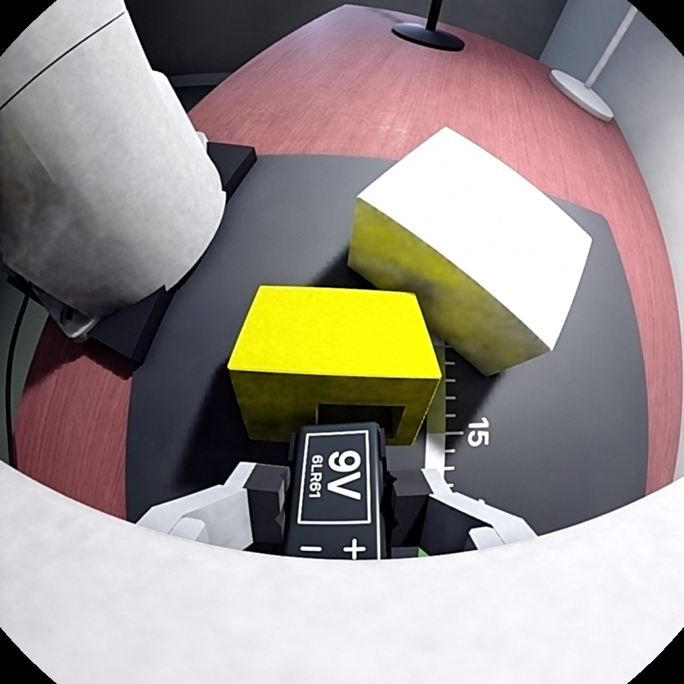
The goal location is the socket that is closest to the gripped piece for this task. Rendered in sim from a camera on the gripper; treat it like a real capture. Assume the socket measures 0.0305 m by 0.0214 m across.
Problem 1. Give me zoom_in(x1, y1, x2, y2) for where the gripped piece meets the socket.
zoom_in(200, 330, 470, 600)
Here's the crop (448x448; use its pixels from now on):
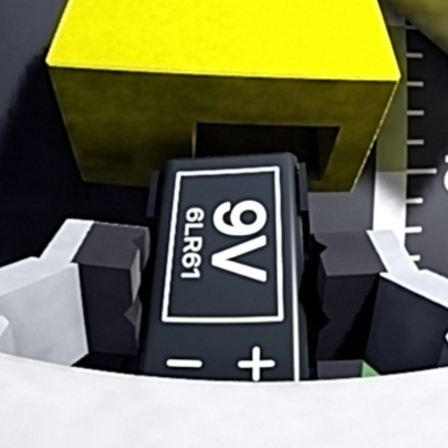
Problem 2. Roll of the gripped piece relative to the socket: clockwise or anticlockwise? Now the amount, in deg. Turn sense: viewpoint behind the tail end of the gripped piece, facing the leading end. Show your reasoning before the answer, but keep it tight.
Across its leading end, its midline runs from (167, 178) to (305, 170)
Matched to the socket, that would run from (165, 171) to (304, 177)
So it's rolled about 11° anticlockwise
Answer: Anticlockwise, 11 deg
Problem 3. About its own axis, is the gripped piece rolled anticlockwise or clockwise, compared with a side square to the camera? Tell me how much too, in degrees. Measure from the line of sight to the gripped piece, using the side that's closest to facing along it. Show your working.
Across its leading end, its midline runs from (167, 178) to (305, 170)
Square to the camera, that would run from (165, 172) to (305, 176)
So it's rolled about 9° anticlockwise
Answer: Anticlockwise, 9 deg
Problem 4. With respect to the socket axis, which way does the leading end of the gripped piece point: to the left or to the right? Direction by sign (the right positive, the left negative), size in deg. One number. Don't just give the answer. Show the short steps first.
Leading end at (235, 175)
30 mm back along its center line: (231, 315)
If it were straight, that would be at (234, 315)
The difference has a component of 2.9 px to the left
At about 5.74 px/mm, that's 2.9 / 5.74 = 0.5 mm
Its tail end leans asin(0.5 / 30) = 1° that way, so its leading end points to the right
Answer: 1
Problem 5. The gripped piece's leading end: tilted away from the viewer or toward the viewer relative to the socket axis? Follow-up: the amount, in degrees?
0 deg
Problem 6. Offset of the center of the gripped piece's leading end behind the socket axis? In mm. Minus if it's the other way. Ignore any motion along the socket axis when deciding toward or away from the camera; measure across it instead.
-3.1
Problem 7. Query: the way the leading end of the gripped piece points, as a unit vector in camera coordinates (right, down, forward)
[0.02, -0.65, 0.76]
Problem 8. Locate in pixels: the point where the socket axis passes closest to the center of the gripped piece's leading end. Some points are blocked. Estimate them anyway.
(263, 182)
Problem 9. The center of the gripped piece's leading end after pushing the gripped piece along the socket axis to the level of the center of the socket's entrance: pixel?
(235, 146)
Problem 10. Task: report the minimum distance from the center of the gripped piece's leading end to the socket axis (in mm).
6.5 mm
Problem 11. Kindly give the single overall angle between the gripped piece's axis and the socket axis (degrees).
1 deg
